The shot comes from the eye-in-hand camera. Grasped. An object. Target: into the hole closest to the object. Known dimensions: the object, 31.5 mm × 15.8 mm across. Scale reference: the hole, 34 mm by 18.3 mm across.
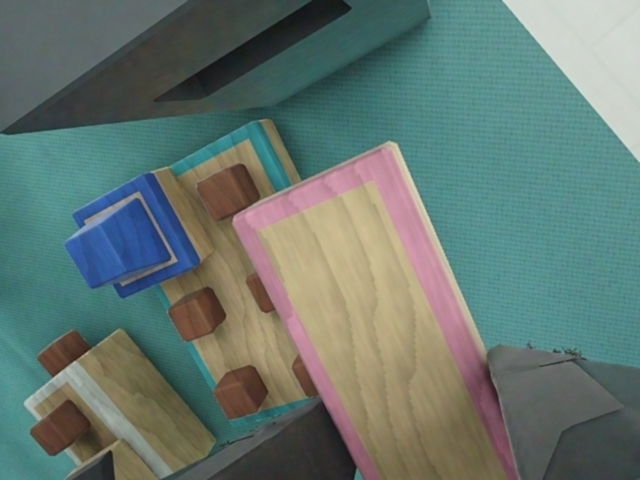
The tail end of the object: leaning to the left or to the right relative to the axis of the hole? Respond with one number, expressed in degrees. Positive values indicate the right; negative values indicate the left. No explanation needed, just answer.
-1

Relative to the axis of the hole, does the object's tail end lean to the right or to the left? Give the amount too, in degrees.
left, 1°

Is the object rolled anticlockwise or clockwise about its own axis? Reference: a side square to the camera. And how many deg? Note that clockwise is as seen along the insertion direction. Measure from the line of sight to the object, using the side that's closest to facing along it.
anticlockwise, 17°

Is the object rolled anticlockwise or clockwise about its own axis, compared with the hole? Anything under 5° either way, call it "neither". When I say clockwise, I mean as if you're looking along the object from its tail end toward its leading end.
neither

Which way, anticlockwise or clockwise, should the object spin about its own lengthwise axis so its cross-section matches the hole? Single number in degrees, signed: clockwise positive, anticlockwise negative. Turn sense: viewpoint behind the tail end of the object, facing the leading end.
-1

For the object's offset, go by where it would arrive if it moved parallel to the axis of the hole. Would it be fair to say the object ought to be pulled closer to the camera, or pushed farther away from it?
pulled

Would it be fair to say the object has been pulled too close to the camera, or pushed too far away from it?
pushed
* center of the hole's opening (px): [254, 54]
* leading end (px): [313, 177]
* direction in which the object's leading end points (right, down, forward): [-0.43, -0.89, -0.17]
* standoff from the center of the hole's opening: 23.2 mm
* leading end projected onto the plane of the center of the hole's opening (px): [255, 59]
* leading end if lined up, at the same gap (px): [314, 178]
